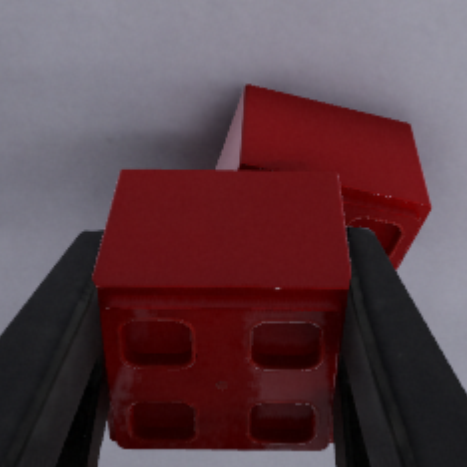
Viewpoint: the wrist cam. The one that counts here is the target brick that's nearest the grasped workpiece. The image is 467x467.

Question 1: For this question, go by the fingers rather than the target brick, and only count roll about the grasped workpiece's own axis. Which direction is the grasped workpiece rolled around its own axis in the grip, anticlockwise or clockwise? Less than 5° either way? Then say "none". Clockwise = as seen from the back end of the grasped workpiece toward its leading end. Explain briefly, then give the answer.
Across its leading end, its midline runs from (126, 246) to (332, 248)
Square in the fingers, that would run from (126, 244) to (332, 249)
So it's rolled about 1° anticlockwise
Answer: none
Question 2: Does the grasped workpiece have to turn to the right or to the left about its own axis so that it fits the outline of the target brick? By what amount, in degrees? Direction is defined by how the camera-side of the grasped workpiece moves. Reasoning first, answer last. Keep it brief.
Across its leading end, its midline runs from (126, 246) to (332, 248)
Matched to the target brick, that would run from (128, 226) to (327, 267)
So it's rolled about 15° to the left
Answer: right, 15°
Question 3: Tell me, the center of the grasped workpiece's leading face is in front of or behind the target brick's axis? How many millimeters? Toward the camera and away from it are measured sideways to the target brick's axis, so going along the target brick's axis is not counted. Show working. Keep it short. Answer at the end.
Leading end at (229, 247), target brick at (307, 262)
Gap along the axis ≈ 3.1 mm
Pushed straight on, it lands at (231, 230)
Its miss has a component of 30.3 px toward the viewer
Scale that way ≈ 4.41 px/mm
Offset = 30.3 / 4.41 = 6.9 mm
Answer: in front, 6.9 mm
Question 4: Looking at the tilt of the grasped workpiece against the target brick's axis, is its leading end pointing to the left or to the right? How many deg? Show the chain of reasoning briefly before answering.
Leading end at (229, 247)
20 mm back along its center line: (222, 378)
If it were straight, that would be at (220, 380)
The difference has a component of 2.4 px to the right
At about 7.98 px/mm, that's 2.4 / 7.98 = 0.3 mm
Its back end leans asin(0.3 / 20) = 1° that way, so its leading end points to the left
Answer: left, 1°
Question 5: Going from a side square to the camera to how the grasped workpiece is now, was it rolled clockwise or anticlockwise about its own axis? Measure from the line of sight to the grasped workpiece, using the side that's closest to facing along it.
anticlockwise
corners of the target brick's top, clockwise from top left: (245, 179), (425, 220), (361, 333), (199, 300)
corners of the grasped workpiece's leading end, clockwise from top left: (119, 167), (339, 170), (326, 316), (133, 314)
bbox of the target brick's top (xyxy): [199, 179, 425, 333]
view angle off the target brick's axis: 51°
